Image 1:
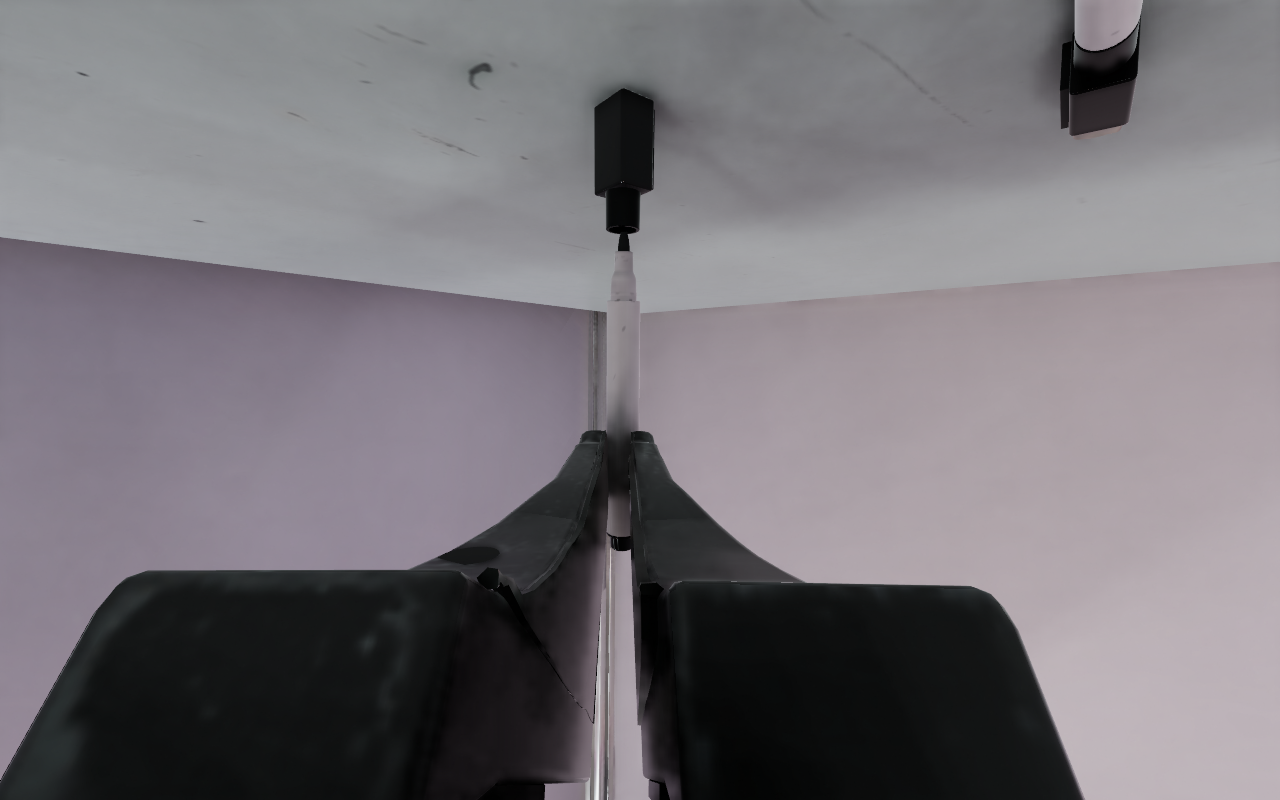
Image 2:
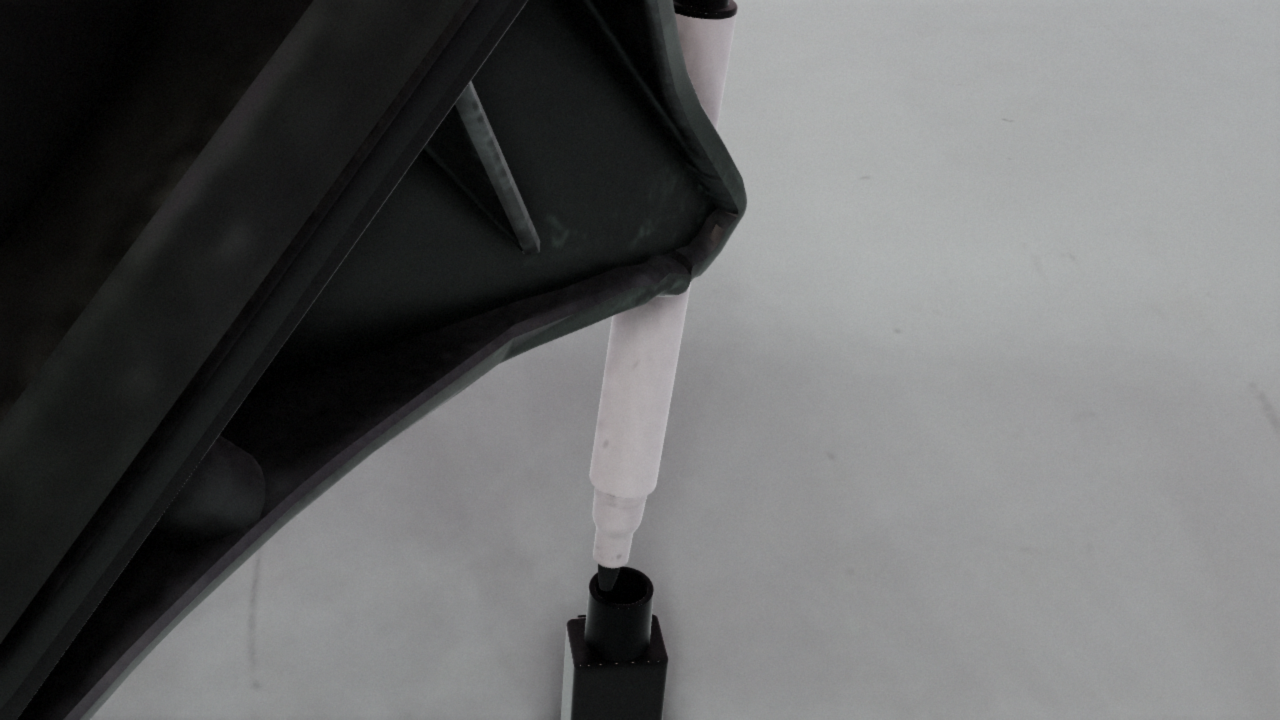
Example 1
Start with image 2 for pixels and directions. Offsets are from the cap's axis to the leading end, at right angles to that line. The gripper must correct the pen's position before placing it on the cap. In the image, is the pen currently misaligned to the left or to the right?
To the left
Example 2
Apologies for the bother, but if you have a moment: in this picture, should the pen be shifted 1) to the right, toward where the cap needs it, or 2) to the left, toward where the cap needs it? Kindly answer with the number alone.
1
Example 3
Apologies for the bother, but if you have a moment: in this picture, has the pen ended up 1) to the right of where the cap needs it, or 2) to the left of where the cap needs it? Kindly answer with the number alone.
2
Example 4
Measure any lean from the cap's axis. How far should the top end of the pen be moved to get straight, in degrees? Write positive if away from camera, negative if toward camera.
-4.3°
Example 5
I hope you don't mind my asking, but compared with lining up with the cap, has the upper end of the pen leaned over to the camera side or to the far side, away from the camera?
Far side
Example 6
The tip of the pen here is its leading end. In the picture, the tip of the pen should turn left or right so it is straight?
right
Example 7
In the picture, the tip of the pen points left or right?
left
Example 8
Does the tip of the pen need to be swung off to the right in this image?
Yes.
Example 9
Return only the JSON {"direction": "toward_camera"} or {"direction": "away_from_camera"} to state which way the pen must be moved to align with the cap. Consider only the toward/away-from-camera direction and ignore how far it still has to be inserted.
{"direction": "away_from_camera"}
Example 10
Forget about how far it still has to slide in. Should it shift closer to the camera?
No
